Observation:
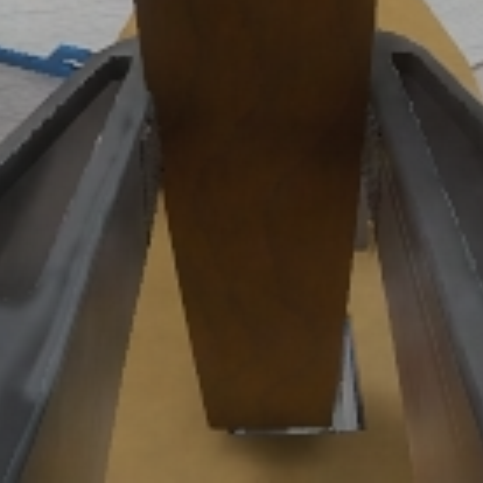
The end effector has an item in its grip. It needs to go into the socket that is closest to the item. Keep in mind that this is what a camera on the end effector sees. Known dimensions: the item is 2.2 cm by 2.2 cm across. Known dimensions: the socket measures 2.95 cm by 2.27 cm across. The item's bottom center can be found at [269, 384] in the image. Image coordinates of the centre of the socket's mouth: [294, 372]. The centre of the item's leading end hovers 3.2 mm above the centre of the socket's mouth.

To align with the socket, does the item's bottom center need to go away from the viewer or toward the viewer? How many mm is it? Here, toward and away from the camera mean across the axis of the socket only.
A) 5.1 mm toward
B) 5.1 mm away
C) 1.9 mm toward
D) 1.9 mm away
B

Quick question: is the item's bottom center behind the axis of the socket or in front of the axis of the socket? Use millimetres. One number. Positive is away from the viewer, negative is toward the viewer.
-5.1

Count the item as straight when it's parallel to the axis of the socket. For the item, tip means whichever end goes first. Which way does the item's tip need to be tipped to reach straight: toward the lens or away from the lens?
Toward the lens, by 10°.

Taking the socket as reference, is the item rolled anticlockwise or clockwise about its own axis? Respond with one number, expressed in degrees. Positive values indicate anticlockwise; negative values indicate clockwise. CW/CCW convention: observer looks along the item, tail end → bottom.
0

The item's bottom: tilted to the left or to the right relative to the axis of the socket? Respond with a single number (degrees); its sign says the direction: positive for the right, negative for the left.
-1
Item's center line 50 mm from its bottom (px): [265, 268]
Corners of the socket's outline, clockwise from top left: [233, 318], [350, 314], [364, 429], [229, 434]
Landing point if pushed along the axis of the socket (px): [270, 392]
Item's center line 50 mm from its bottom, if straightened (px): [261, 225]
